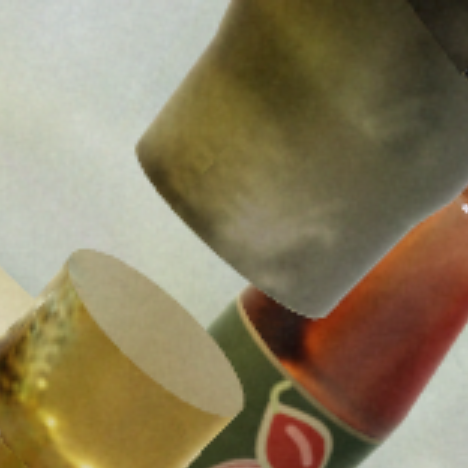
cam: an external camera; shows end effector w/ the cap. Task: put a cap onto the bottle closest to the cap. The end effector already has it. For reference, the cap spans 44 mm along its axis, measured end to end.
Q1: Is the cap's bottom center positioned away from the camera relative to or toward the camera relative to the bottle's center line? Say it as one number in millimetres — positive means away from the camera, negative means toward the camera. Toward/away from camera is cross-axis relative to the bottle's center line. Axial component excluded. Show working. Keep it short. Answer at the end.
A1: Bottom at [232, 231], bottle at [160, 331]
Gap along the axis ≈ 12.5 mm
Pushed straight on, it lands at [157, 317]
Its miss has a component of 8.9 px away from the camera
Scale that way ≈ 2.89 px/mm
Offset = 8.9 / 2.89 = 3.1 mm
=> +3.1
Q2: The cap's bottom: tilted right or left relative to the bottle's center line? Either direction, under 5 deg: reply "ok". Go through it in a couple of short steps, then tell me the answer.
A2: Bottom at [232, 231]
20 mm back along its center line: [366, 73]
If it were straight, that would be at [369, 76]
The difference has a component of 4.6 px left
At about 10.46 px/mm, that's 4.6 / 10.46 = 0.4 mm
Its rear end leans asin(0.4 / 20) = 1° that way, so its bottom points right
=> ok
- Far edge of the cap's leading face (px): [248, 214]
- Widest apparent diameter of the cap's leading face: 255 px
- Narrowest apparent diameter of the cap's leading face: 52 px
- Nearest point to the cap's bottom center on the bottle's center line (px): [237, 245]
